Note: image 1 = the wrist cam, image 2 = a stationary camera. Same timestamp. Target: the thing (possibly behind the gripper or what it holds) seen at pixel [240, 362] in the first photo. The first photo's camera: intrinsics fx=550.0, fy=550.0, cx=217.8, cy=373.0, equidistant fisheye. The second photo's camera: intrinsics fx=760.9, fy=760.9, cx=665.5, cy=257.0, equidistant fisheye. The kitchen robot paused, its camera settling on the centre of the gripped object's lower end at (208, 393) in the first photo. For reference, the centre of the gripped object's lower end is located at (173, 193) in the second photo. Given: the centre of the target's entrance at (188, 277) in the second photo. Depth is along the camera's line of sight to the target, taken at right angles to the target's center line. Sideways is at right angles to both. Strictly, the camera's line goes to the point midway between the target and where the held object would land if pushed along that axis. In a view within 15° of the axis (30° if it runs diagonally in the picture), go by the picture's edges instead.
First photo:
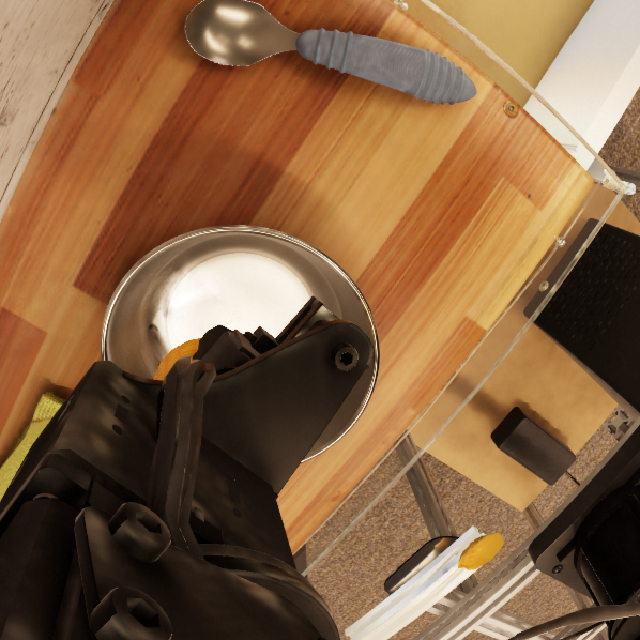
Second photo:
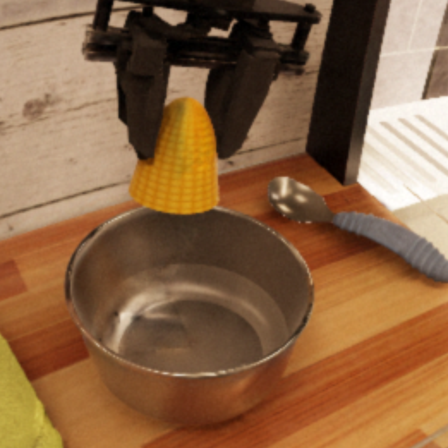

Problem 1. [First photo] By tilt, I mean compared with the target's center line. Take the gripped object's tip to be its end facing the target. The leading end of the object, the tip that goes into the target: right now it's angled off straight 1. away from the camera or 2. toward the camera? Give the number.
1

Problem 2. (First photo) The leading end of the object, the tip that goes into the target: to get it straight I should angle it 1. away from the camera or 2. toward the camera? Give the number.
2

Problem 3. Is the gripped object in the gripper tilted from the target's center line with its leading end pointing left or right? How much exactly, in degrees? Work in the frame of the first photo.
2 degrees right

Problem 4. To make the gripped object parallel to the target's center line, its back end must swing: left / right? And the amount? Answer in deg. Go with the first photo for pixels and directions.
2 degrees right

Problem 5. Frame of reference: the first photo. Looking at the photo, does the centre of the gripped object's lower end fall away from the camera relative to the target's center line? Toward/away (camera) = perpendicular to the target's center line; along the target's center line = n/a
No

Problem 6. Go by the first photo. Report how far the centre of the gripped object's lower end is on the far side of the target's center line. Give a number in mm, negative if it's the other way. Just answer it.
-3.9

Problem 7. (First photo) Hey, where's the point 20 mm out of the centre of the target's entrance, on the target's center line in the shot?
(240, 384)

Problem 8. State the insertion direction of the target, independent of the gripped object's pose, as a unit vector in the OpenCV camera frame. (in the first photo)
[0.04, -0.43, 0.90]

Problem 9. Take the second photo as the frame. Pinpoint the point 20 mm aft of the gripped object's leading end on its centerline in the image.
(180, 148)

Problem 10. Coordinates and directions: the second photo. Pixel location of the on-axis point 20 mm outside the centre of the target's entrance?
(188, 240)

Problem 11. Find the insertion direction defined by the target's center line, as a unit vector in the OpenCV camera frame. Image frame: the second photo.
[-0.37, 0.79, 0.50]

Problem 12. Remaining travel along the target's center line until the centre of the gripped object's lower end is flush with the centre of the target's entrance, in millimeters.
37.3 mm

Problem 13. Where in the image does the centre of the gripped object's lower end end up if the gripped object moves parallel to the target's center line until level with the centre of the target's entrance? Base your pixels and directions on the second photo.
(173, 263)

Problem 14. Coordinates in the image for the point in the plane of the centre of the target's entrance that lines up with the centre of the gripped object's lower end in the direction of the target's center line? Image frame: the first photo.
(213, 352)
